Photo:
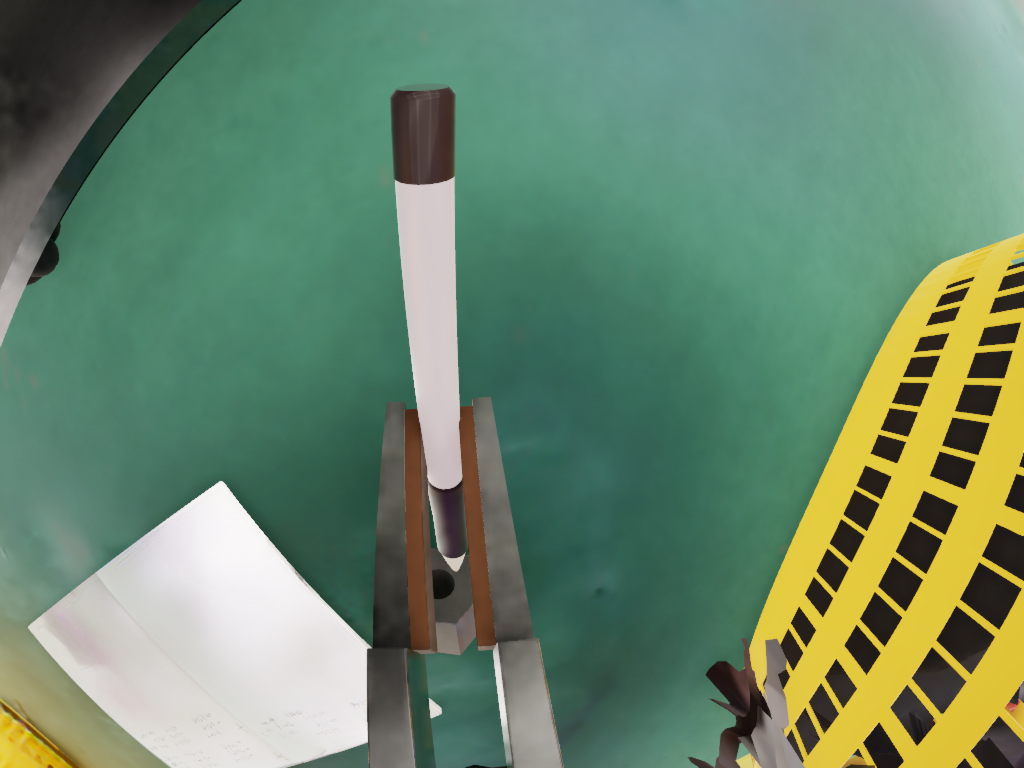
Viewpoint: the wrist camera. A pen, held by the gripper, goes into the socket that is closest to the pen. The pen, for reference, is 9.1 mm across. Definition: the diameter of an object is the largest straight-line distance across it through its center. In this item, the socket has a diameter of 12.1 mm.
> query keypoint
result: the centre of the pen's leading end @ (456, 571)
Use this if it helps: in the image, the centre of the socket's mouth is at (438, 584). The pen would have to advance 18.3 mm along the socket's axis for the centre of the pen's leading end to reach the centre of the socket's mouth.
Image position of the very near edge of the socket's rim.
(440, 599)
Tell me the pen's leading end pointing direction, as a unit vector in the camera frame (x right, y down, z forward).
[-0.05, 0.71, 0.70]
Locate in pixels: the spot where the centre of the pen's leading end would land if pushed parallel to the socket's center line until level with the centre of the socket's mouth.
(458, 590)
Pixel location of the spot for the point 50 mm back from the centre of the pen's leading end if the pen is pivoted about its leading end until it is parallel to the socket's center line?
(448, 491)
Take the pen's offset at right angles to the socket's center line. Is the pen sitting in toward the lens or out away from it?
in
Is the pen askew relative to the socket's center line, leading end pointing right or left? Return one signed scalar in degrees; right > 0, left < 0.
0.6
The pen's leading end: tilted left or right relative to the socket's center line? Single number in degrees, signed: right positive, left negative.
0.6
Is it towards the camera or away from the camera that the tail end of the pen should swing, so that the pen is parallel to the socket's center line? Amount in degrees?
away, 0.3°
